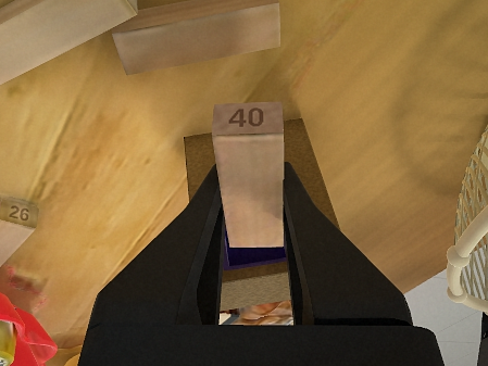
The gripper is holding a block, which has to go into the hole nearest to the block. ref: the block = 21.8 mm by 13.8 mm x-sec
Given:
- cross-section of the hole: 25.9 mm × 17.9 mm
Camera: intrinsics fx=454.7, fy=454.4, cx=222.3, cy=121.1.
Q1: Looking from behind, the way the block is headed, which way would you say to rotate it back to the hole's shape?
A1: Counterclockwise.

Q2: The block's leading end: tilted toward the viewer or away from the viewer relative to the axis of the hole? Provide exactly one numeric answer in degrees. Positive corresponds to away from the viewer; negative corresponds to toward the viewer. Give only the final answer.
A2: -1

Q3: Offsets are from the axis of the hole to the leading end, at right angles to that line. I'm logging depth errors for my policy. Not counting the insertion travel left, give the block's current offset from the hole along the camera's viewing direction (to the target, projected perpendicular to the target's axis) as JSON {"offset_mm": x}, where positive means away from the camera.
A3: {"offset_mm": -1.9}

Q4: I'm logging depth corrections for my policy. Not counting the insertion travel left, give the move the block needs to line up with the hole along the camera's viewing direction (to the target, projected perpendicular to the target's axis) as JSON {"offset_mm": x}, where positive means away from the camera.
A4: {"offset_mm": 1.9}

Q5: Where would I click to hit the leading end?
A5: (256, 232)

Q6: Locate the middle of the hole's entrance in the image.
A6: (255, 242)

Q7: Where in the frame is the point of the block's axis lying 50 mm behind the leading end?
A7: (250, 152)

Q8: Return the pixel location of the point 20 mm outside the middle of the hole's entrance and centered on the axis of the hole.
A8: (253, 217)

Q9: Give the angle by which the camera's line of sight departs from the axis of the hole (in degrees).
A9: 28 deg

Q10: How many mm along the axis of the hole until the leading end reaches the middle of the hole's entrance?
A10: 11.8 mm

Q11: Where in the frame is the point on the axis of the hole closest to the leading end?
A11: (254, 228)

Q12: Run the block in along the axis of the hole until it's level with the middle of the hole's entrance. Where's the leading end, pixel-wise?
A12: (257, 246)
